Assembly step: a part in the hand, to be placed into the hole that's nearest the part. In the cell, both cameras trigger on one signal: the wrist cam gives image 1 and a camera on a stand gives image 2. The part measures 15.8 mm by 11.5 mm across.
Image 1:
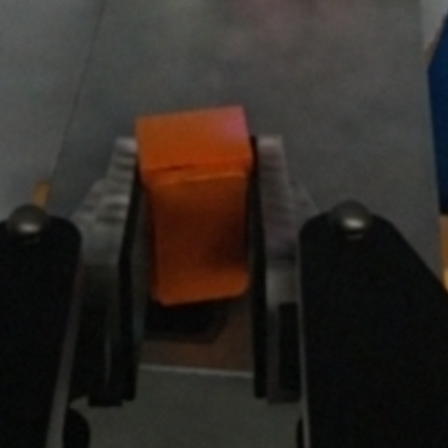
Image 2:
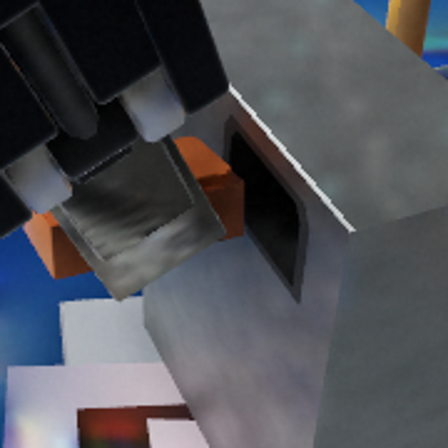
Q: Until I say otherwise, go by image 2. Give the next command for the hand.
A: Tilt the part's rear end 3° down in the image and 3° away from the camera, pivoting on its leading end. Twist it 14° clockwise, as seen from its rear end. Move the part 5.1 mm down in the image and 5.5 mm towards the camera. Then slide it straight in.
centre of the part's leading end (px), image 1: (198, 273)
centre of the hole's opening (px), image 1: (152, 285)
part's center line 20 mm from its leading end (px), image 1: (195, 194)
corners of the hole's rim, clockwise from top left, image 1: (97, 240), (221, 249), (211, 334), (77, 324)
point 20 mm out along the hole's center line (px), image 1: (147, 200)
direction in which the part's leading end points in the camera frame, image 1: [-0.01, 0.78, 0.62]
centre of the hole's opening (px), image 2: (261, 203)
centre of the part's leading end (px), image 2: (221, 181)
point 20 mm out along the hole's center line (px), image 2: (141, 237)
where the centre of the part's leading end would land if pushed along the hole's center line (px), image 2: (237, 176)
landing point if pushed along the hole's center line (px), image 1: (198, 285)
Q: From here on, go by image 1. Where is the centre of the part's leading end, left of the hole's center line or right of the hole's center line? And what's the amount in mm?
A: 7.5 mm right
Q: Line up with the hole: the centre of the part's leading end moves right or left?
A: left
